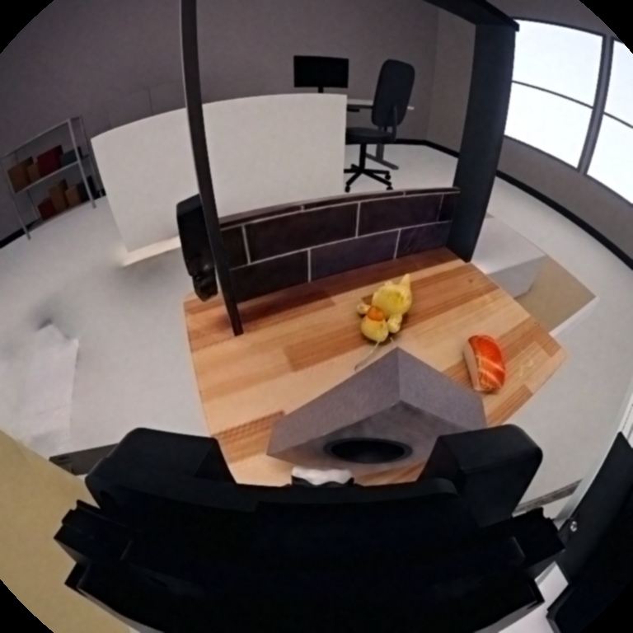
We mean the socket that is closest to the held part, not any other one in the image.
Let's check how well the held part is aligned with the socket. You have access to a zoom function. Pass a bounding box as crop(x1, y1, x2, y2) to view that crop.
crop(200, 340, 480, 620)
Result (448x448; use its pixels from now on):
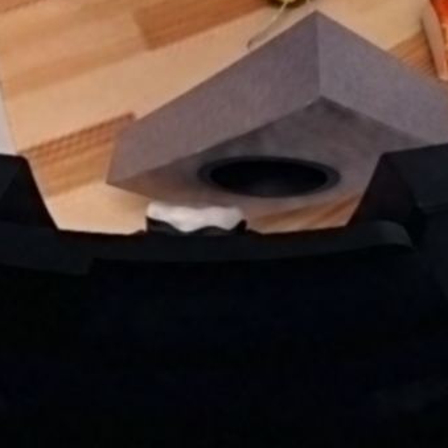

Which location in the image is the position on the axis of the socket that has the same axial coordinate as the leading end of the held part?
[267, 199]

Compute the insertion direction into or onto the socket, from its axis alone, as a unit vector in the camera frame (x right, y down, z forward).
[0.13, -0.71, 0.69]

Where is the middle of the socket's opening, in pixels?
[268, 179]

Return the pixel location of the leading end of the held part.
[196, 202]

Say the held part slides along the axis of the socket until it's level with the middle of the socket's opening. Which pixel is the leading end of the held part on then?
[198, 184]

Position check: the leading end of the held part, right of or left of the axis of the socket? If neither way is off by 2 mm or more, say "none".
Left

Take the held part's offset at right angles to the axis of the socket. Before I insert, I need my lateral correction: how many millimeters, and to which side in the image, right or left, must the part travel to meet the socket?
22.9 mm, right

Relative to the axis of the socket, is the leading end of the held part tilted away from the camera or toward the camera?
Toward

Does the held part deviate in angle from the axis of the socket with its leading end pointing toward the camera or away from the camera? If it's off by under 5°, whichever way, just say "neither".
Toward

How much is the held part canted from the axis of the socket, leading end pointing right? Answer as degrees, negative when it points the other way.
-4

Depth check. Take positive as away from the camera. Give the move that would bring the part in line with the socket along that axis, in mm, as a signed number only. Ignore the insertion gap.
-12.2

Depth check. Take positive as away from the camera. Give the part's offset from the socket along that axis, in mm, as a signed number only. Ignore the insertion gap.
+12.2
